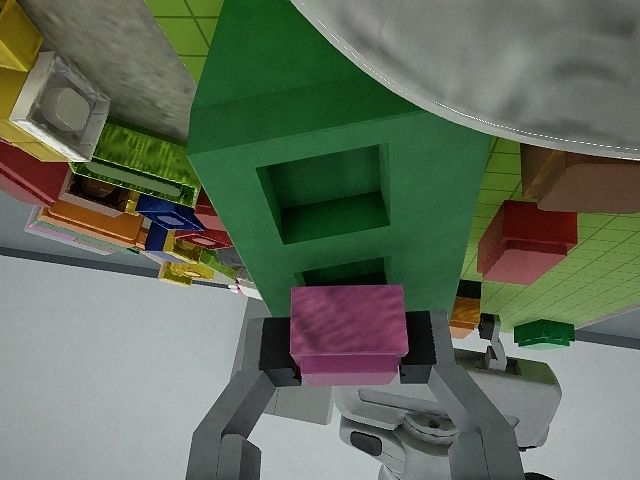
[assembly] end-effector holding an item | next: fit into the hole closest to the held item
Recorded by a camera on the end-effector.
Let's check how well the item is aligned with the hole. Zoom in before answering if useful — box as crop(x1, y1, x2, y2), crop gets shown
crop(240, 150, 510, 420)
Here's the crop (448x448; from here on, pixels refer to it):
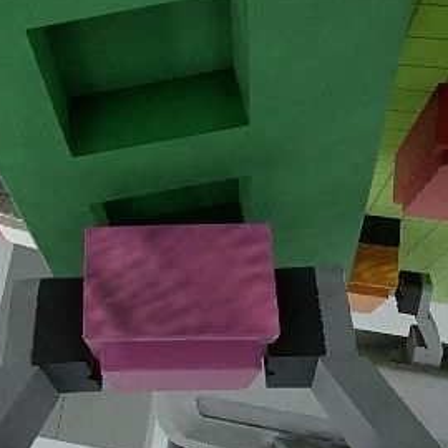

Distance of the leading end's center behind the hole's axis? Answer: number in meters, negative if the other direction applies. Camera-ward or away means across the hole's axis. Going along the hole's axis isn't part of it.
-0.012

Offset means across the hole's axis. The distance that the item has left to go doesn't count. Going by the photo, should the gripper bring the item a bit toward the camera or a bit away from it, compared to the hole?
A bit away from the camera, 12 mm.

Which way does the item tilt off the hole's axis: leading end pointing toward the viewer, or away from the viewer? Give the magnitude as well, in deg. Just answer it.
10° toward

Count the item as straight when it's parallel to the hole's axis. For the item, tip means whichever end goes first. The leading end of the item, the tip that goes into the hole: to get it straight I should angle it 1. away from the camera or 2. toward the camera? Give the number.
1

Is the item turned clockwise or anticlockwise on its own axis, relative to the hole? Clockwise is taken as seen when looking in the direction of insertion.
Clockwise

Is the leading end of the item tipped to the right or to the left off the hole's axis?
Right

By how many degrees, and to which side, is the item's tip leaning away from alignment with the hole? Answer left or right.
8 degrees, right

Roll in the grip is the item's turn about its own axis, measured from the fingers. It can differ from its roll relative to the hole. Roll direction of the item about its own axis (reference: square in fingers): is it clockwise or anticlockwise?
Clockwise

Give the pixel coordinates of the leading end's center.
(175, 251)

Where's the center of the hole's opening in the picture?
(177, 229)

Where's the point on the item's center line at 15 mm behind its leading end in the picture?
(178, 331)

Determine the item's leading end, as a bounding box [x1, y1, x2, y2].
[84, 222, 269, 275]

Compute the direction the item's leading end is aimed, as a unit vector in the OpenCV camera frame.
[-0.01, -0.90, 0.43]

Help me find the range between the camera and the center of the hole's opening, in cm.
15.6 cm

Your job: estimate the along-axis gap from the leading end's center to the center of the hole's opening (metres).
0.012

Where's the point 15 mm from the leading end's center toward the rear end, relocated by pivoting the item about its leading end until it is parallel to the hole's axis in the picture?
(188, 325)

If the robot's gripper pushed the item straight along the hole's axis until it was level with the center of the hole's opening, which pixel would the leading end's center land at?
(166, 200)
